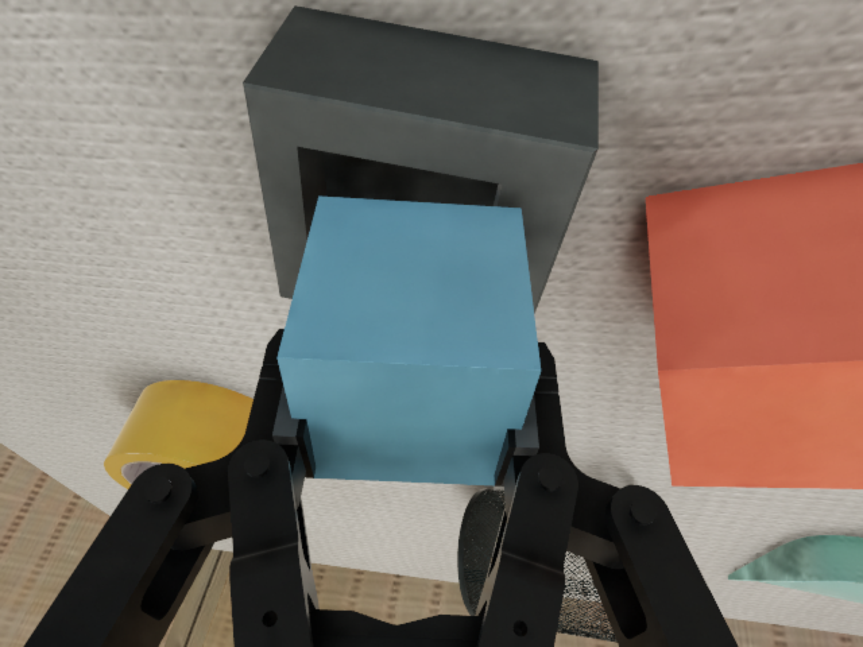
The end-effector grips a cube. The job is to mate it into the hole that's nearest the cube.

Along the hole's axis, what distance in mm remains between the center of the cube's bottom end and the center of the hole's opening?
12.2 mm

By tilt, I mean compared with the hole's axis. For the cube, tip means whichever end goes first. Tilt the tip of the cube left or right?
Right

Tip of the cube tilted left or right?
Left

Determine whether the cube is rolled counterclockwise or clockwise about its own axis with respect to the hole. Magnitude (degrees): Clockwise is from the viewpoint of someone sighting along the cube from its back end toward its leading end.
3° counterclockwise

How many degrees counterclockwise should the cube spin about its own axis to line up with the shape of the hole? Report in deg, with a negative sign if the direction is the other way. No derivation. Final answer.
-3

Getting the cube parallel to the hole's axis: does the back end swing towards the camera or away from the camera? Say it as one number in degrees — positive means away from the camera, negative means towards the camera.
5

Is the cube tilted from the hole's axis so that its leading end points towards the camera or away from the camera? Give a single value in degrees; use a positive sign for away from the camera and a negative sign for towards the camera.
5

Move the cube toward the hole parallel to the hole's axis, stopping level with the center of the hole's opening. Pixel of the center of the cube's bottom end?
(424, 244)

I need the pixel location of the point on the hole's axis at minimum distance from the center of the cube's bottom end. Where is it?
(385, 270)

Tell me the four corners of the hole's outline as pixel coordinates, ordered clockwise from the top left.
(297, 145), (502, 184), (470, 313), (311, 282)

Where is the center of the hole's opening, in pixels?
(394, 240)

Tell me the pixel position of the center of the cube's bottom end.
(416, 274)

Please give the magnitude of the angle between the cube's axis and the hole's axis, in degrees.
9
